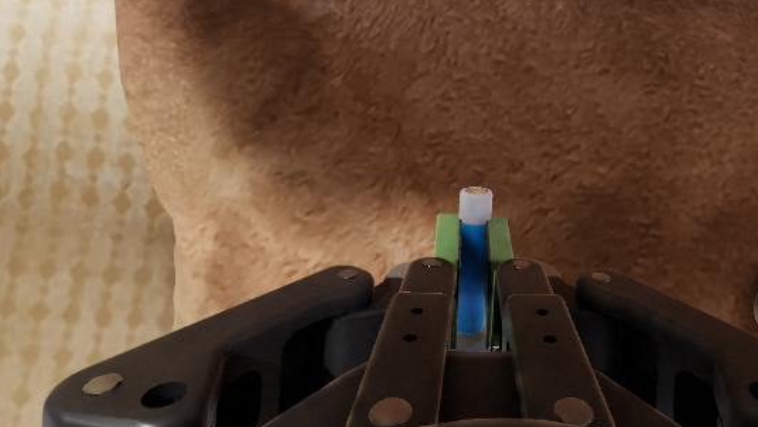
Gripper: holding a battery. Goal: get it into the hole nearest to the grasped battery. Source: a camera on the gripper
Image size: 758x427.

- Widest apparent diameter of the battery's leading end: 32 px
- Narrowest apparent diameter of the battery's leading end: 17 px
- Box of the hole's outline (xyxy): [449, 328, 485, 348]
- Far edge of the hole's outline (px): (468, 328)
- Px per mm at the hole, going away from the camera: 1.8
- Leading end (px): (468, 329)
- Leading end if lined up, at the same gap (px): (468, 335)
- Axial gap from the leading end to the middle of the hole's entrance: 1.0 mm
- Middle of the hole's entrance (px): (467, 338)
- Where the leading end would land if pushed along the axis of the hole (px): (467, 332)

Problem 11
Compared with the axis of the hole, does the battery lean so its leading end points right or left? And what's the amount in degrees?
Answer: 1° right

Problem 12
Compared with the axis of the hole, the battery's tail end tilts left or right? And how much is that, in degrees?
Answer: 1° left
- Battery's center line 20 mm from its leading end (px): (471, 266)
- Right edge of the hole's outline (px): (485, 339)

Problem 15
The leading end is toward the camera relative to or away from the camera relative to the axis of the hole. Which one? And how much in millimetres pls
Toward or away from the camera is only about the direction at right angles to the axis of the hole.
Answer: 3.1 mm away

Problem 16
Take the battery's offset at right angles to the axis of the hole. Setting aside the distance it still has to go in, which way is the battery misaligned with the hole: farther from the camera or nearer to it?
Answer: Farther
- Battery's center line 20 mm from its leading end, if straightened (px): (473, 267)
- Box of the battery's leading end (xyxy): [452, 321, 484, 338]
